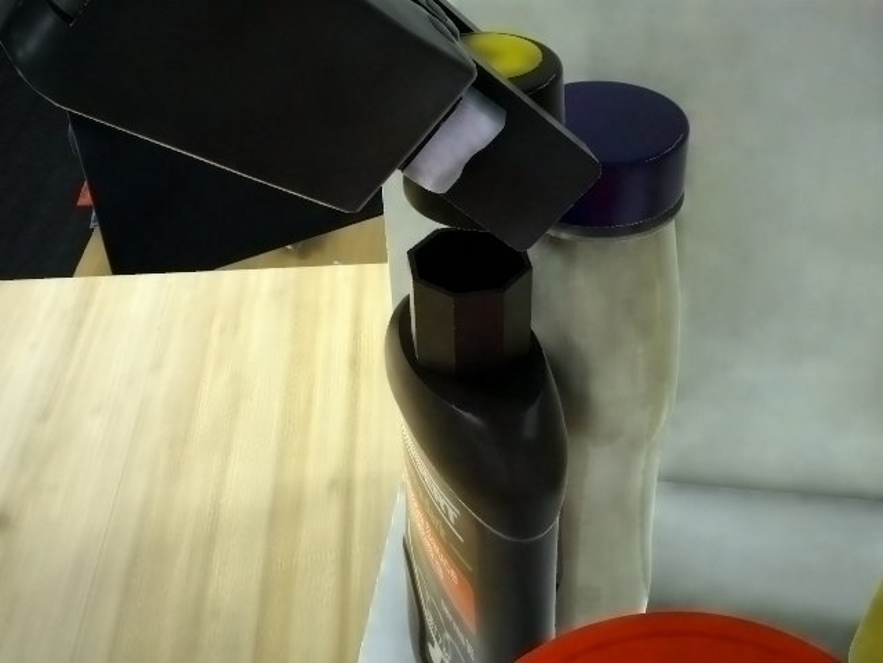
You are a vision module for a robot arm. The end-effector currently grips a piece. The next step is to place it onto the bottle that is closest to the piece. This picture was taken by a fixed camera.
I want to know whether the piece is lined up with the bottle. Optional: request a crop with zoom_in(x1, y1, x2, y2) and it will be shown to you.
zoom_in(370, 20, 690, 340)
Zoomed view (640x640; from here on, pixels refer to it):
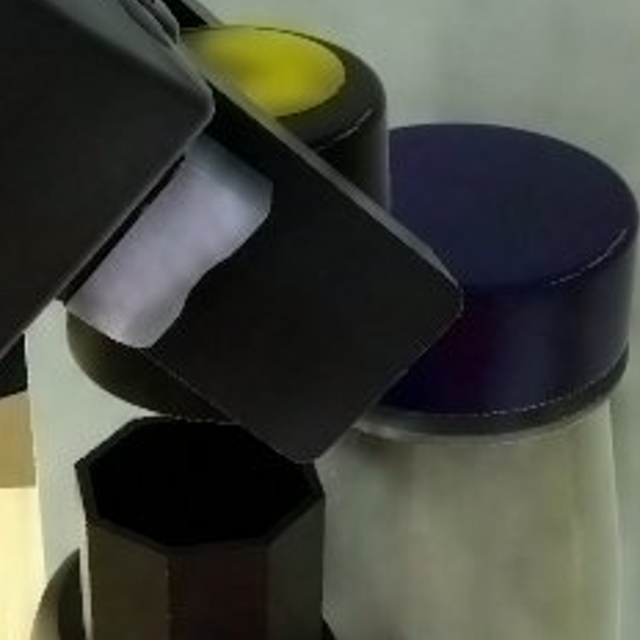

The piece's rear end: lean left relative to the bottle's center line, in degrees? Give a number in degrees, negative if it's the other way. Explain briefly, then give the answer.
Leading end at (229, 333)
10 mm back along its center line: (230, 243)
If it were straight, that would be at (228, 244)
The difference has a component of 1.4 px right
At about 10.48 px/mm, that's 1.4 / 10.48 = 0.1 mm
Its rear end leans asin(0.1 / 10) = 1° that way, so its leading end points left
Answer: -1

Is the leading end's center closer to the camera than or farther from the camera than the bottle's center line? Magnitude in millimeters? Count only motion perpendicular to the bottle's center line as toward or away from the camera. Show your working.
Leading end at (229, 333), bottle at (197, 479)
Gap along the axis ≈ 16.6 mm
Pushed straight on, it lands at (230, 470)
Its miss has a component of 7.6 px farther from the camera
Scale that way ≈ 5.68 px/mm
Offset = 7.6 / 5.68 = 1.3 mm
Answer: 1.3 mm farther
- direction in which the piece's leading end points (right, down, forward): [0.02, 0.77, 0.63]
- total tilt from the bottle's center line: 1°
